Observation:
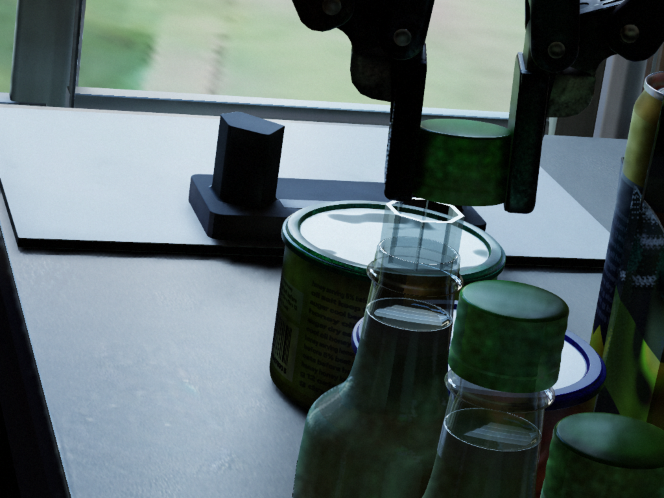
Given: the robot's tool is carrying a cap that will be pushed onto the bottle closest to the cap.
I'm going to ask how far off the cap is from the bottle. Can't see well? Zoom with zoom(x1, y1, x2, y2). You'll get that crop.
zoom(380, 50, 600, 270)
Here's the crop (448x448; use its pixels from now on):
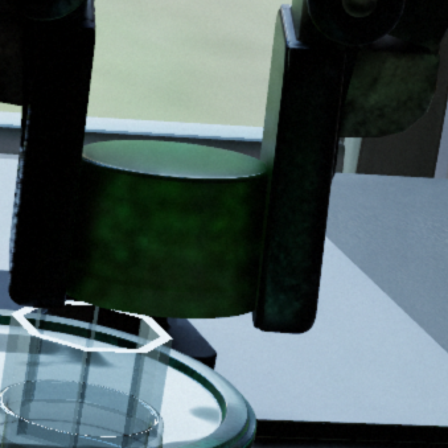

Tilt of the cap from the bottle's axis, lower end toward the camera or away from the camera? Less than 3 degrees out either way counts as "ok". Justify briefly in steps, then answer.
If it were straight, the cap would be seen about 73° from end-on
It's seen about 78° from end-on
Its back end leans 78 - 73 = 5° away from the camera, so its lower end points toward the camera
=> toward

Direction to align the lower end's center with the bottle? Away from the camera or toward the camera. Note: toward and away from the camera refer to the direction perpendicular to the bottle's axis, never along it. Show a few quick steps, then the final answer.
Lower end at (160, 295), bottle at (92, 326)
Gap along the axis ≈ 4.5 mm
Pushed straight on, it lands at (155, 328)
Its miss has a component of 7.7 px away from the camera
Scale that way ≈ 2.42 px/mm
Offset = 7.7 / 2.42 = 3.2 mm
=> toward

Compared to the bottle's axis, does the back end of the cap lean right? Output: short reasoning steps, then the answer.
Lower end at (160, 295)
10 mm back along its center line: (167, 218)
If it were straight, that would be at (172, 220)
The difference has a component of 4.6 px left
At about 7.89 px/mm, that's 4.6 / 7.89 = 0.6 mm
Its back end leans asin(0.6 / 10) = 3° that way, so its lower end points right
=> no

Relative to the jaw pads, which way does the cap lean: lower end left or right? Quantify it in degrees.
1 degree right

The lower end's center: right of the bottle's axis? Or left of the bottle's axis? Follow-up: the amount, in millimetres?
8.0 mm right

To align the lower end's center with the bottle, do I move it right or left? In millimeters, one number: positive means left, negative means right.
+8.0
